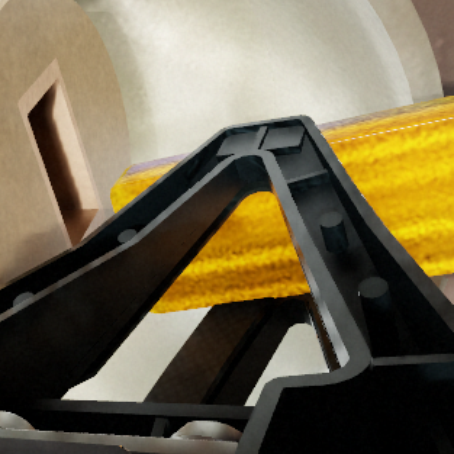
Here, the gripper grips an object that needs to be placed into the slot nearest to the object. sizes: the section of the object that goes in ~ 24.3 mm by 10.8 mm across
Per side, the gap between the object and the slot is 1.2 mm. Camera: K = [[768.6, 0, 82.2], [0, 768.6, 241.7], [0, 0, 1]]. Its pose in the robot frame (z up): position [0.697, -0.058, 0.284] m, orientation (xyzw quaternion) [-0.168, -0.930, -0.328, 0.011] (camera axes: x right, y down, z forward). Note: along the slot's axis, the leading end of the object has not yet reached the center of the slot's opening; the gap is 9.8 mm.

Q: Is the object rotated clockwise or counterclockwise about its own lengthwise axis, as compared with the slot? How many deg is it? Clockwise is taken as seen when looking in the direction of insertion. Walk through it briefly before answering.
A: Across its leading end, its midline runs from (114, 177) to (144, 297)
Matched to the slot, that would run from (111, 183) to (147, 288)
So it's rolled about 14° clockwise
=> clockwise, 14°

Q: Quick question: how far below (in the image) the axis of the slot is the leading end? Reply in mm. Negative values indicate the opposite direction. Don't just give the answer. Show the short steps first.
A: Leading end at (130, 238), slot at (66, 166)
Gap along the axis ≈ 9.8 mm
Pushed straight in, it lands at (78, 239)
Its miss has a component of 73.5 px toward the bottom of the picture
Scale that way ≈ 5.79 px/mm
Offset = 73.5 / 5.79 = 12.7 mm
=> 12.7

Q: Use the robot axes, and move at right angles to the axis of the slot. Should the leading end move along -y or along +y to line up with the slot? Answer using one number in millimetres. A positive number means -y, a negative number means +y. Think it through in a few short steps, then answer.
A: Move toward the bottom of the picture ≈ -12.7 mm, along [0.29, 0.77, 0.57]
Move to the far side ≈ -3.7 mm, along [-0.35, 0.64, -0.69]
y: -12.7 × 0.77 + -3.7 × 0.64 = -12.1 mm
=> 12.1

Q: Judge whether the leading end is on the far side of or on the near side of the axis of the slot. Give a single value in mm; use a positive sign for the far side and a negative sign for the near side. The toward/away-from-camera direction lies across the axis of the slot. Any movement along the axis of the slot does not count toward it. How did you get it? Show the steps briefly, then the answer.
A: Leading end at (130, 238), slot at (66, 166)
Gap along the axis ≈ 9.8 mm
Pushed straight in, it lands at (78, 239)
Its miss has a component of 9.6 px to the far side
Scale that way ≈ 2.59 px/mm
Offset = 9.6 / 2.59 = 3.7 mm
=> 3.7

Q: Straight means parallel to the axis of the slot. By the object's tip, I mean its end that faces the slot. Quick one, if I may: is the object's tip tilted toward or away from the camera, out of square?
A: Toward

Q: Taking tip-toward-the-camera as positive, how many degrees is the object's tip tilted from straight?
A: 6 degrees

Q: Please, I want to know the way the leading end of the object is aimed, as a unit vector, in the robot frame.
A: [0.95, 0.03, -0.32]

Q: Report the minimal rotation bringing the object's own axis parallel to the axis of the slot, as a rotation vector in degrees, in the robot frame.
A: [-1, 9, -1]

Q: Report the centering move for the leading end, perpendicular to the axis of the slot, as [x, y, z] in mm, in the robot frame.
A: [-2.4, -12.2, -4.7]

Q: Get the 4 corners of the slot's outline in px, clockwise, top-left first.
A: (57, 77), (99, 208), (74, 252), (26, 115)

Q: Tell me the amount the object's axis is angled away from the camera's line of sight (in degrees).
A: 73°

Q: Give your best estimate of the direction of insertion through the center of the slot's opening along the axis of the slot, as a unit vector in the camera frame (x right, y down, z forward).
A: [-0.90, 0.01, 0.44]

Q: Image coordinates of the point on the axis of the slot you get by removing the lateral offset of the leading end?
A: (119, 163)
